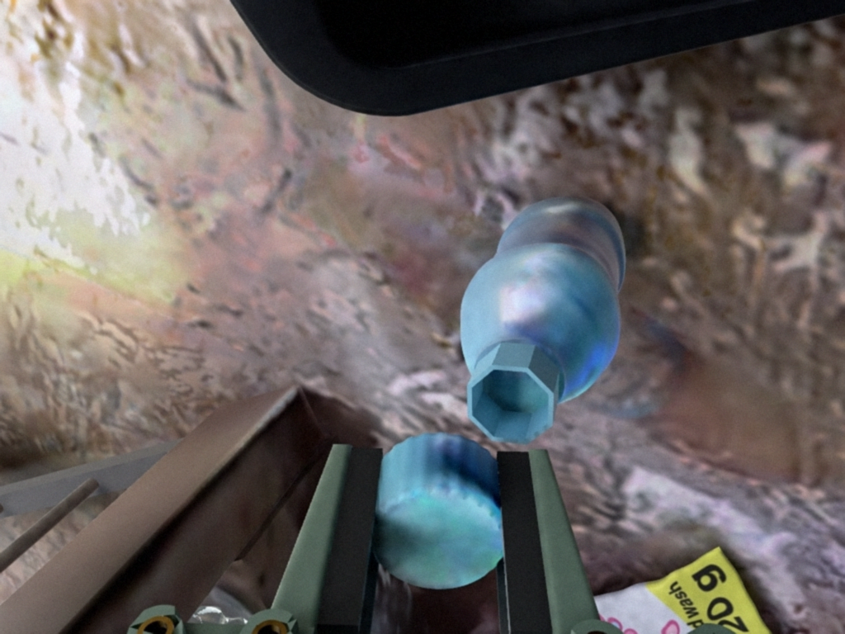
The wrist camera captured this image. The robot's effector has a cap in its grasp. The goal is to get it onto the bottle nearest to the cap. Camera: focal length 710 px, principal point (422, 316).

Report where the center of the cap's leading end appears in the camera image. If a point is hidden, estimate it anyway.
(439, 483)
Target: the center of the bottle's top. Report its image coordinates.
(509, 405)
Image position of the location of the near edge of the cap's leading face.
(458, 433)
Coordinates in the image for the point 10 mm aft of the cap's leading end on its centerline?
(438, 512)
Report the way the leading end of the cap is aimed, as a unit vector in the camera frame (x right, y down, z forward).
[0.04, -0.48, 0.88]
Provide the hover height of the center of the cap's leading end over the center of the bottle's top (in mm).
37.4 mm
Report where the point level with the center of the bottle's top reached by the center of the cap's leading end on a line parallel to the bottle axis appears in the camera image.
(471, 409)
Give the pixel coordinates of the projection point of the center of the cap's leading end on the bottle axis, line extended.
(484, 479)
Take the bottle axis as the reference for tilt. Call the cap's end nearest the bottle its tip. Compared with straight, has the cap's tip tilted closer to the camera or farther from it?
Closer to the camera.
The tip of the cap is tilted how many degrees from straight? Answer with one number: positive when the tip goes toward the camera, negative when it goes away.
+2°
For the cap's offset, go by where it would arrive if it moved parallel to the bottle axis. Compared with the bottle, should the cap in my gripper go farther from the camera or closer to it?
It should go closer to the camera.
